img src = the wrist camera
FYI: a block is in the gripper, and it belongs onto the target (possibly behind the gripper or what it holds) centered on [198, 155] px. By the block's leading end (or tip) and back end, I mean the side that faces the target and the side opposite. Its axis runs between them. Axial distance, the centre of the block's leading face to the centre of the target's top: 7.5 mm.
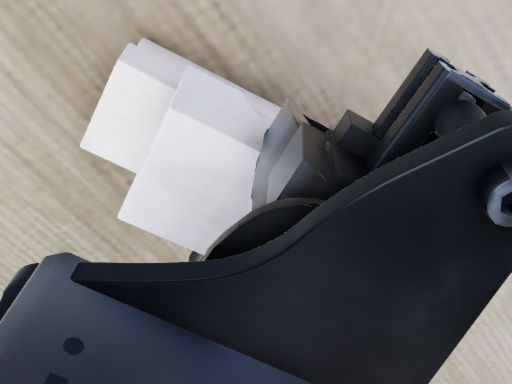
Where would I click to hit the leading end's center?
[271, 166]

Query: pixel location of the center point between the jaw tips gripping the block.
[280, 202]

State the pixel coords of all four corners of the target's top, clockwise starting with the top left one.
[116, 57], [317, 163], [264, 235], [77, 147]

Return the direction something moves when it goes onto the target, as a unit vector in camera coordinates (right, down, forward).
[0.01, -0.55, 0.84]

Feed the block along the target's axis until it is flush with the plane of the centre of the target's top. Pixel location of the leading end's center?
[271, 152]

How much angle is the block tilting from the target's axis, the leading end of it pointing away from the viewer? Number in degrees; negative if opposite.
3

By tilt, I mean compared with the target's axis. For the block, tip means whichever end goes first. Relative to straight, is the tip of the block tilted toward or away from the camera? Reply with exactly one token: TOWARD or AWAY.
AWAY

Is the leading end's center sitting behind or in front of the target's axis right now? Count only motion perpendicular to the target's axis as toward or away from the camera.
in front

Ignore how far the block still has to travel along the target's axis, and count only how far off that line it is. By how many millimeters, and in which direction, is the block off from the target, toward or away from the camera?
3.3 mm toward the camera

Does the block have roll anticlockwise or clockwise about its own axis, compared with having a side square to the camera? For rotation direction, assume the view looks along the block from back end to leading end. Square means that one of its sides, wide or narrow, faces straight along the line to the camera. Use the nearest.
clockwise

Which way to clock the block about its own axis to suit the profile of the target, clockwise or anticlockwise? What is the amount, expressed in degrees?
2° clockwise
